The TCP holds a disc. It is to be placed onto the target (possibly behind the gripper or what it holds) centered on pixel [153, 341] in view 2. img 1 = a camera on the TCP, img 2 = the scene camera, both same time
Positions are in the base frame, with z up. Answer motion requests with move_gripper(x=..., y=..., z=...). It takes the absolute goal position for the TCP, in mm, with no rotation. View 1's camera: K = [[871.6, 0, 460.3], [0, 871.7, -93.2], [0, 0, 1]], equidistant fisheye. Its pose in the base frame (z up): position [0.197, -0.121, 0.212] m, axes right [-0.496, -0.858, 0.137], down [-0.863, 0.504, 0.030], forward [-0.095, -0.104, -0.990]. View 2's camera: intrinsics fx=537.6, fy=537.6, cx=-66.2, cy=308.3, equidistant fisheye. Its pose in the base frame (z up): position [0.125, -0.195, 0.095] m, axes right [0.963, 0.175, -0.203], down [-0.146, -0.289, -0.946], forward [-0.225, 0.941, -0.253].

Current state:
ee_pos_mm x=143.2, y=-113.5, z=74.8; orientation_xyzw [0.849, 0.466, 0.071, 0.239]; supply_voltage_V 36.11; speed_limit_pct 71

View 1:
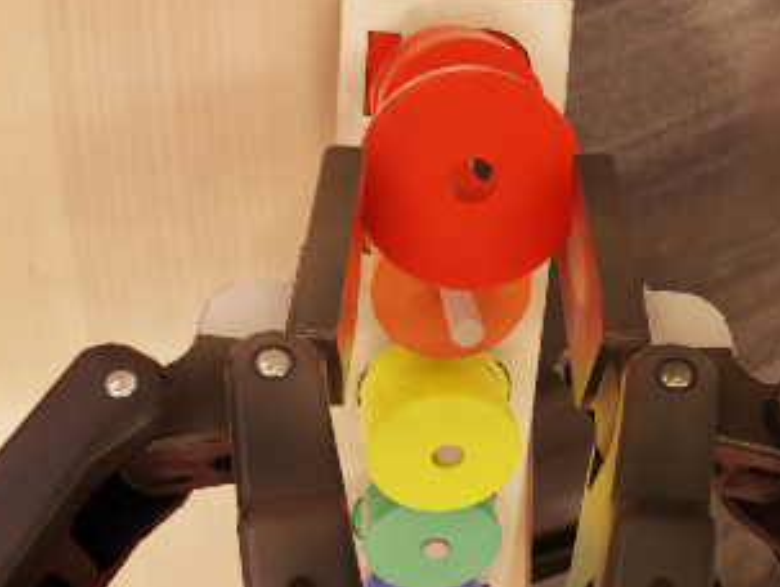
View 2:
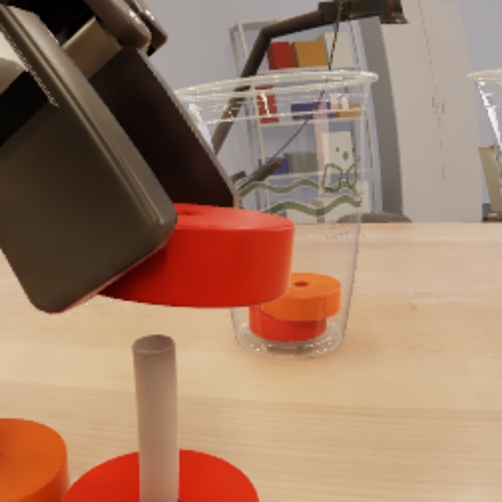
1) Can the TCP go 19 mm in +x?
move_gripper(x=162.2, y=-113.5, z=74.8)
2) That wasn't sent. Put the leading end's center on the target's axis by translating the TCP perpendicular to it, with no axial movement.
move_gripper(x=138.3, y=-117.5, z=74.8)
